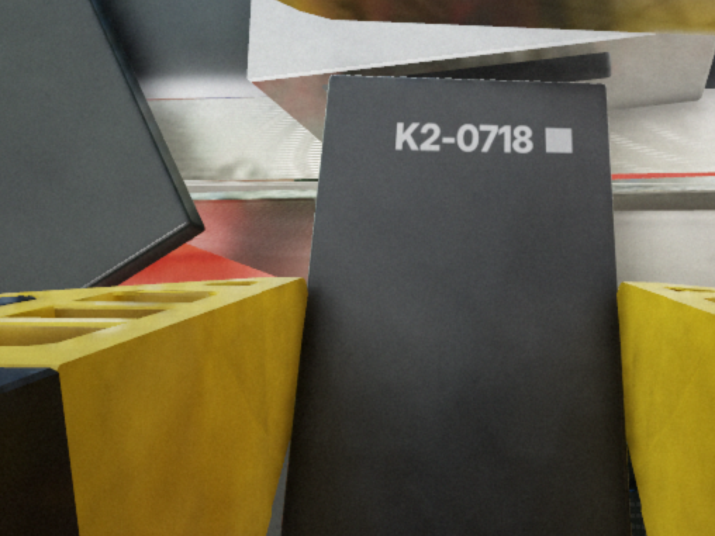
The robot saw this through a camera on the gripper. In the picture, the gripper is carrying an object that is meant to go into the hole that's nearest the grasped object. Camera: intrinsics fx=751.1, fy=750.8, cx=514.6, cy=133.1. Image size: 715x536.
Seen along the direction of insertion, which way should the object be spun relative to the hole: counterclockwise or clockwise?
It should be spun counterclockwise.
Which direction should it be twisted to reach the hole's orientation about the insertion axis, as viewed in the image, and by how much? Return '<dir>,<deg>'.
counterclockwise,12
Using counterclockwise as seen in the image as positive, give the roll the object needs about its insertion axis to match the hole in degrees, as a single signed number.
12
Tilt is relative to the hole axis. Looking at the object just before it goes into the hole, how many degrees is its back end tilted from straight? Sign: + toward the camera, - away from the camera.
+4°
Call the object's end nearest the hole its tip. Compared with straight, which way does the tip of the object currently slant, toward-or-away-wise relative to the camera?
Away from the camera
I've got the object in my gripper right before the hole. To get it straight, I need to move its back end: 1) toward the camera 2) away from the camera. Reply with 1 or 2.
2
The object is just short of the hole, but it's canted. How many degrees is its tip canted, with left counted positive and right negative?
-4°
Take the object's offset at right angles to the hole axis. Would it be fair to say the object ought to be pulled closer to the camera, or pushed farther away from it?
pushed
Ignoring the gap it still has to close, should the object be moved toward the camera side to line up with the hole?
No
